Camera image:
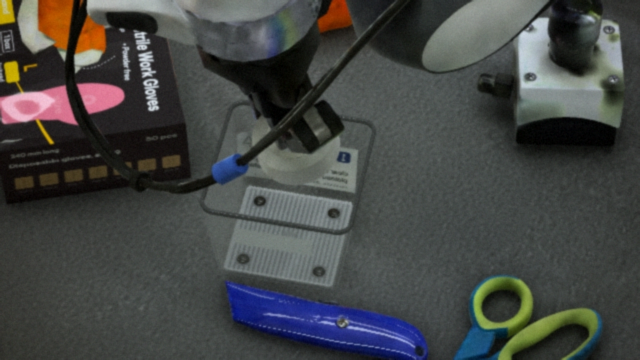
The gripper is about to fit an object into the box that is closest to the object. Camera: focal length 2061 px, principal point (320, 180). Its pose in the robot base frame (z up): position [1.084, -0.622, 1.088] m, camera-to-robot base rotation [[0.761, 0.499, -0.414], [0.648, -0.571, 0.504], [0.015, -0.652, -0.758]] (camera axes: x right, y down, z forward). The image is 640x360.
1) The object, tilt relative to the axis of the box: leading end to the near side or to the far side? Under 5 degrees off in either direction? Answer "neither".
far side

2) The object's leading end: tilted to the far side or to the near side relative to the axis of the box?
far side

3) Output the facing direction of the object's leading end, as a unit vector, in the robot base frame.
[0.02, 0.27, -0.96]

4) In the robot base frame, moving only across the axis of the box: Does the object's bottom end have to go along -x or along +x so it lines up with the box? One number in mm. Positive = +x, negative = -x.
-1

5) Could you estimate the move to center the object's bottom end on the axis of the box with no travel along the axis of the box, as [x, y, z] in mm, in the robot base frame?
[-0.9, -8.4, 0.0]

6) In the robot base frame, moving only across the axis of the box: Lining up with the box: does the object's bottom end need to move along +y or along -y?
-y

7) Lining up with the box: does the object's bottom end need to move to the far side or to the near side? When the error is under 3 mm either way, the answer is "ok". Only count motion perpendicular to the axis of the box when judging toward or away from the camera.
near side
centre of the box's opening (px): (289, 164)
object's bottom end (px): (298, 148)
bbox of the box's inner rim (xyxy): [200, 100, 374, 231]
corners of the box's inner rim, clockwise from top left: (234, 100), (374, 122), (347, 231), (200, 207)
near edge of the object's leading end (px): (300, 185)
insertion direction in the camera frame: [-0.02, 0.65, 0.76]
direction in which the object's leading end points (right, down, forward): [0.18, 0.48, 0.86]
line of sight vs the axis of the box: 41 degrees
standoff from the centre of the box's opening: 8 mm
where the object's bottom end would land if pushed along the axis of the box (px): (298, 157)
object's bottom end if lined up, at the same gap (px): (289, 155)
